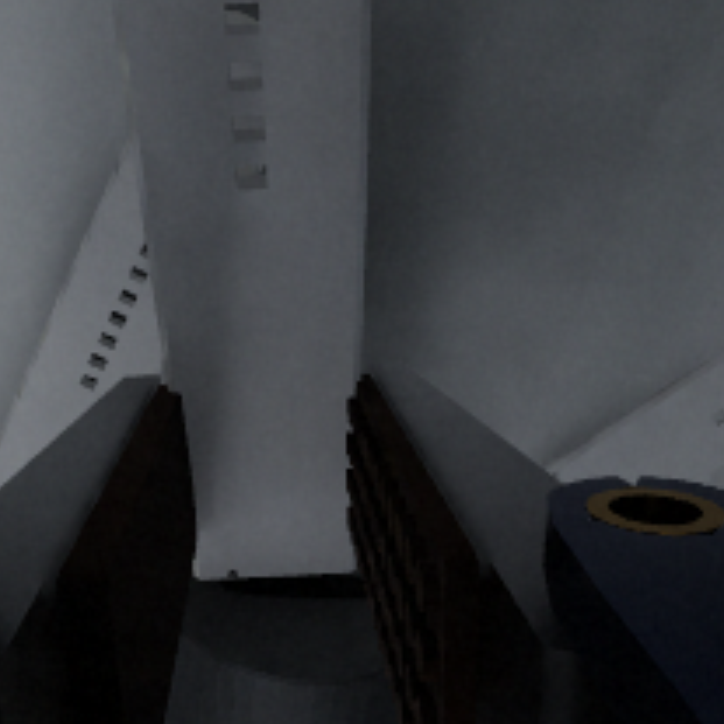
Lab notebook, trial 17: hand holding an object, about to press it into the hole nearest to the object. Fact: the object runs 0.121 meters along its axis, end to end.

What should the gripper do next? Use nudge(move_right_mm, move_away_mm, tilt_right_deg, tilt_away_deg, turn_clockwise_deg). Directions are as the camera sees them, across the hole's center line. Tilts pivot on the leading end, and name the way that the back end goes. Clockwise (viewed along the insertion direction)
nudge(3.6, 1.3, 7, 12, 0)
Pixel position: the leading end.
(274, 570)
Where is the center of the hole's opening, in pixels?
(299, 585)
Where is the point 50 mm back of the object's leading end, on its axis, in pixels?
(254, 222)
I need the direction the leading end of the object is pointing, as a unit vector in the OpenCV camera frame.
[0.05, 0.76, 0.65]
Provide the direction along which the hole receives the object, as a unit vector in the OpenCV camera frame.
[-0.09, 0.87, 0.49]
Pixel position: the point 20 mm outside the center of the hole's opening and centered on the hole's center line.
(316, 459)
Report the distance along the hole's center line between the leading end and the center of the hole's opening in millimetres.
2.8 mm
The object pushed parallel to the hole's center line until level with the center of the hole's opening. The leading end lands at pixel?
(272, 587)
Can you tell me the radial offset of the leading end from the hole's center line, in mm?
3.8 mm
